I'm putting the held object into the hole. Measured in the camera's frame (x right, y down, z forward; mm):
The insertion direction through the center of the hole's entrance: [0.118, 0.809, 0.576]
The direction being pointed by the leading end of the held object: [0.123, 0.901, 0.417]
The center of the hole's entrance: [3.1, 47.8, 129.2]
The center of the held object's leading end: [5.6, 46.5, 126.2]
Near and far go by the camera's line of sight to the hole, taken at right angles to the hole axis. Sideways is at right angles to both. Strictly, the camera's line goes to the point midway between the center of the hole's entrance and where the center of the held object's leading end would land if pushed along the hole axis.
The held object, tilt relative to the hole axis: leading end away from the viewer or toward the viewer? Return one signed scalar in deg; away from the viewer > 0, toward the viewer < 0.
-10.5
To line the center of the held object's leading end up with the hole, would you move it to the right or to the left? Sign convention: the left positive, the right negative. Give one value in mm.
+2.6
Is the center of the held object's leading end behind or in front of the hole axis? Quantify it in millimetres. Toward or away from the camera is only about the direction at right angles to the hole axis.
in front, 2.1 mm
